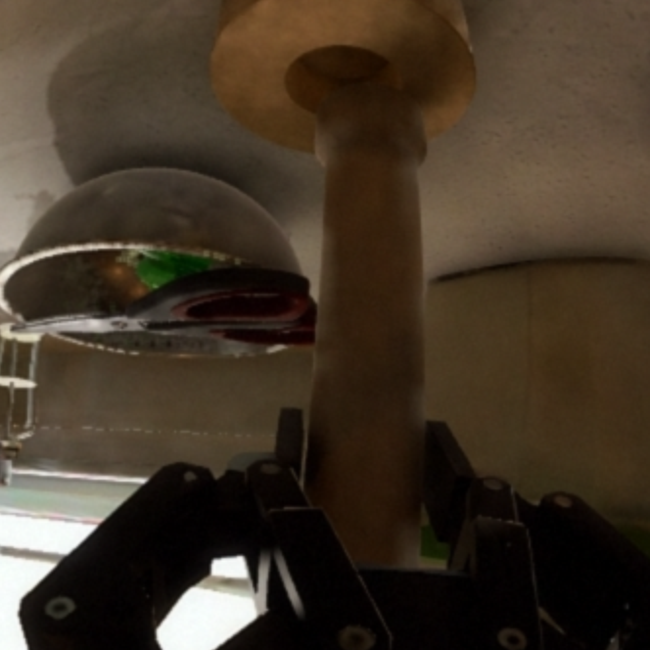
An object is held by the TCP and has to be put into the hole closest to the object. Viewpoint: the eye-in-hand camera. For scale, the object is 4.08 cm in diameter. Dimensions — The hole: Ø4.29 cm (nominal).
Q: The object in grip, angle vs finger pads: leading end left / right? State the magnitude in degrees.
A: 0 deg
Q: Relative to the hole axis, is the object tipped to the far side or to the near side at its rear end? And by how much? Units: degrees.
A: 0 deg
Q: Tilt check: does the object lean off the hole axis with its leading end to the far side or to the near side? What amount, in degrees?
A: 0 deg
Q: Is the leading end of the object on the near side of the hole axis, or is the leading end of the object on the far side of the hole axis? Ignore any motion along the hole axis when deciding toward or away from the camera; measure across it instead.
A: Far side
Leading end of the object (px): x=370, y=114
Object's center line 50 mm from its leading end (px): x=371, y=224
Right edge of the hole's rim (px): x=402, y=86
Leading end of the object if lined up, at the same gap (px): x=343, y=95
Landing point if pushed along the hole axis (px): x=369, y=104
